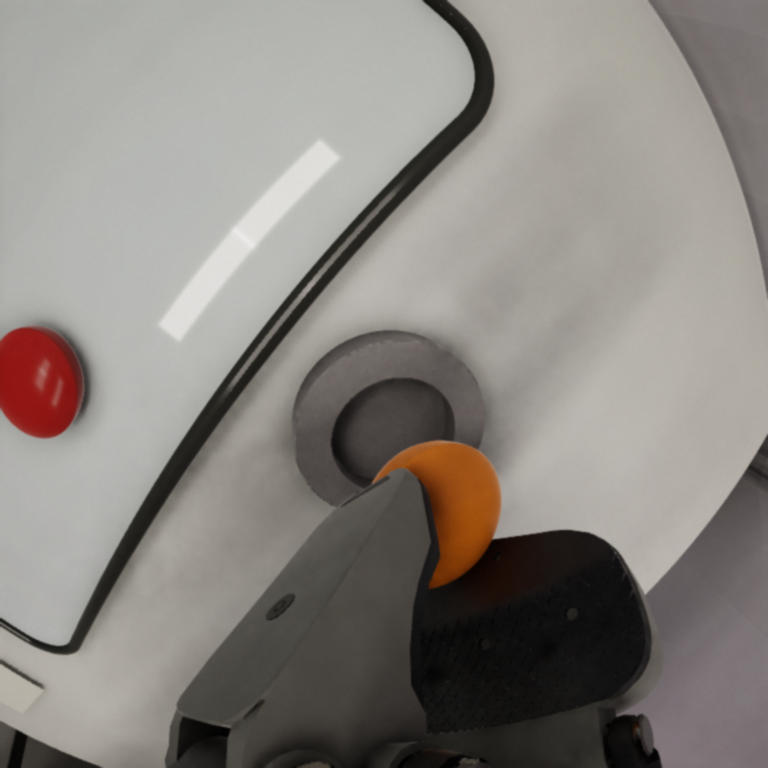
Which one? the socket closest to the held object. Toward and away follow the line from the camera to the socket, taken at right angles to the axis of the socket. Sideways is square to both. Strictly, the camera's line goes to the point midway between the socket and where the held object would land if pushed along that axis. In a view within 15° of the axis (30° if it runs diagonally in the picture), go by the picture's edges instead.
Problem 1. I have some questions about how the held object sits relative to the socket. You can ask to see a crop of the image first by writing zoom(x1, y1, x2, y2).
zoom(250, 260, 580, 590)
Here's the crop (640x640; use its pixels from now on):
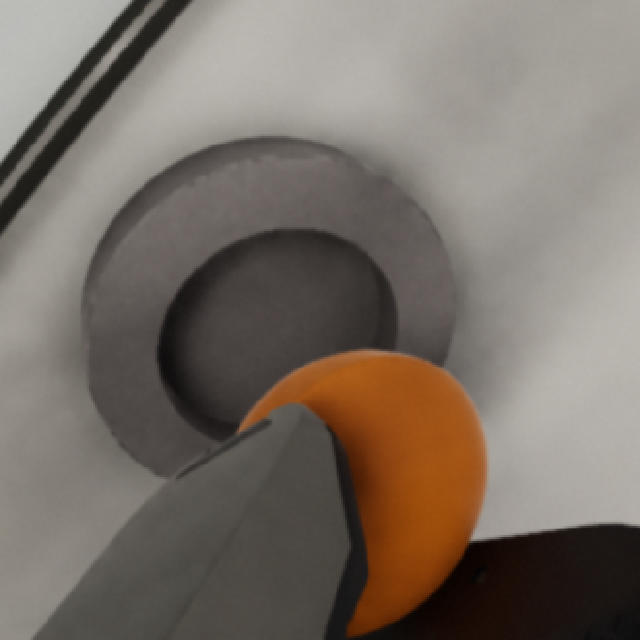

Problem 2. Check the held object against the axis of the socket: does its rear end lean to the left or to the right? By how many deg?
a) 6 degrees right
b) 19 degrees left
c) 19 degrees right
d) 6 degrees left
c

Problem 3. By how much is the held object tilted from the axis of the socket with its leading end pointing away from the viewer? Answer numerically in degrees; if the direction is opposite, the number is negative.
8

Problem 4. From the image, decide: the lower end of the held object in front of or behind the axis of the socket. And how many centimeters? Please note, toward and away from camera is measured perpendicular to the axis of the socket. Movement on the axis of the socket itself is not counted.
Behind, 0.06 cm

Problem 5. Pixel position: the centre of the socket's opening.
(282, 346)

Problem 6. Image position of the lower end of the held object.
(339, 484)

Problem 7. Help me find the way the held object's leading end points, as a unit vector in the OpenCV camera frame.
[-0.46, -0.05, 0.89]

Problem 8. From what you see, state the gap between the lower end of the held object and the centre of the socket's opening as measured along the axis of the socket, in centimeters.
2.85 cm

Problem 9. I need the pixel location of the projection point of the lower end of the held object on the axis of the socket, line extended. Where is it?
(356, 470)

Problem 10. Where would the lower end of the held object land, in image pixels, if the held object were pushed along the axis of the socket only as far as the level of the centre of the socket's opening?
(269, 358)

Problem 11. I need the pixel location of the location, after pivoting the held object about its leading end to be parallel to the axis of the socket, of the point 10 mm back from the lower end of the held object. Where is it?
(374, 546)
